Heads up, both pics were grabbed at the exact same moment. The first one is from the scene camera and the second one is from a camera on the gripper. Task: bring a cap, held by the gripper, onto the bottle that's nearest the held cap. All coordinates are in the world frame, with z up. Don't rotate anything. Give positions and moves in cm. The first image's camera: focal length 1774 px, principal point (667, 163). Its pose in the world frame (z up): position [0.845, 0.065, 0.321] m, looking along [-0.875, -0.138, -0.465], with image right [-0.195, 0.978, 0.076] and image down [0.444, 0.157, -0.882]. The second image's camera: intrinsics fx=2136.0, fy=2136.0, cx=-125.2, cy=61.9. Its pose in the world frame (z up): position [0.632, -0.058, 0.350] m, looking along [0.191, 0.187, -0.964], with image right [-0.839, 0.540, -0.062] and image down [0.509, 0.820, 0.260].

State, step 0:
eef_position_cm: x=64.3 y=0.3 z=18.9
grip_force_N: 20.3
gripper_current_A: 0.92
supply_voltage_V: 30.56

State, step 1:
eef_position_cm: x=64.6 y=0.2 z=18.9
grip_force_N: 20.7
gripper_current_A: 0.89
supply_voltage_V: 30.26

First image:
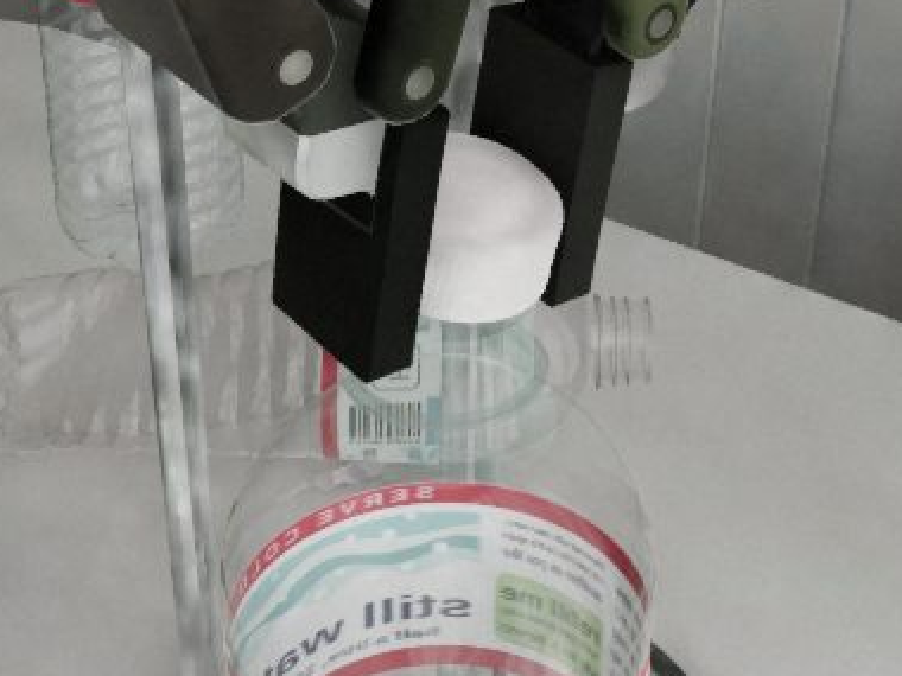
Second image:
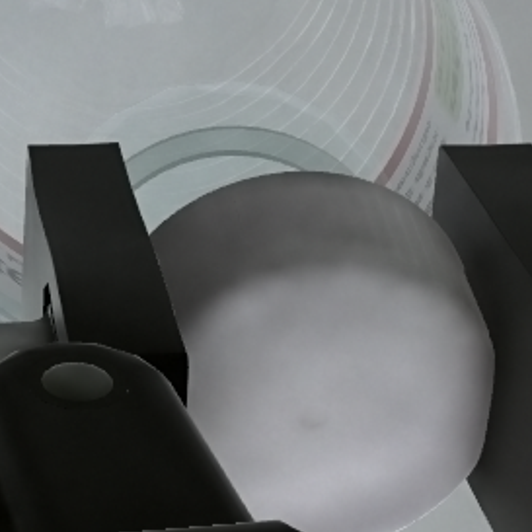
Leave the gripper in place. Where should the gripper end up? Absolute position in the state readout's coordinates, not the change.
x=64.6 y=0.2 z=18.9
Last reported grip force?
20.7 N
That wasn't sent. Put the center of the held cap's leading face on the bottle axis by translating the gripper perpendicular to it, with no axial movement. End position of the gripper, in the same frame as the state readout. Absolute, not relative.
x=65.0 y=0.3 z=18.9
